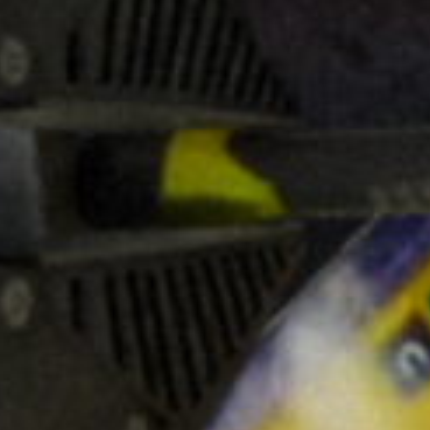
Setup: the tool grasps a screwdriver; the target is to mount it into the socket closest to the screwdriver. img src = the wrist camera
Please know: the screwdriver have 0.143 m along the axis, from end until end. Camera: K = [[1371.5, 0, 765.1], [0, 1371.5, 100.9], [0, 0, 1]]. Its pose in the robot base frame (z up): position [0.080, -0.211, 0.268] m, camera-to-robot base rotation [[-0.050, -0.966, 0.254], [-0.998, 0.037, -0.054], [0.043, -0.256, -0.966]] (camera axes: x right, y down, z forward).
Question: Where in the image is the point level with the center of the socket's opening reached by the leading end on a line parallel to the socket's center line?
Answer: (89, 181)
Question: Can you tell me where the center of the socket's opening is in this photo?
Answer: (97, 180)
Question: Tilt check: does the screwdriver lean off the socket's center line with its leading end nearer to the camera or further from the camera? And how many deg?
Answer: 0°
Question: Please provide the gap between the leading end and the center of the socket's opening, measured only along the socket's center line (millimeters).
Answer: 0.6
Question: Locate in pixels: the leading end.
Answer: (93, 181)
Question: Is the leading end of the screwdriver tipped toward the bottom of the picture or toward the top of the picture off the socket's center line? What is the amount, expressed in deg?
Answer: 1° up
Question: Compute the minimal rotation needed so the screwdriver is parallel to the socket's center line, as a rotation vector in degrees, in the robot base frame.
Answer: [0, 0, 1]
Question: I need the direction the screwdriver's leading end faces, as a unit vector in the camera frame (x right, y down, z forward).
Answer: [-1.00, 0.03, -0.05]
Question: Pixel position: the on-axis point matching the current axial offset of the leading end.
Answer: (101, 180)
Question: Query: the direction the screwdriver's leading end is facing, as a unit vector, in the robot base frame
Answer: [0.01, 1.00, 0.00]
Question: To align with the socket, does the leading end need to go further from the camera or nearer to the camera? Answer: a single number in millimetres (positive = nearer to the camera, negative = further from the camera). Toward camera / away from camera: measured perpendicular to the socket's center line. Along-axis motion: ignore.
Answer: -2.7
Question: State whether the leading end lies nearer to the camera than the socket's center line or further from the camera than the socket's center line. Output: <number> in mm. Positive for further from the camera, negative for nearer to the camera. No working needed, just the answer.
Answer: -2.7
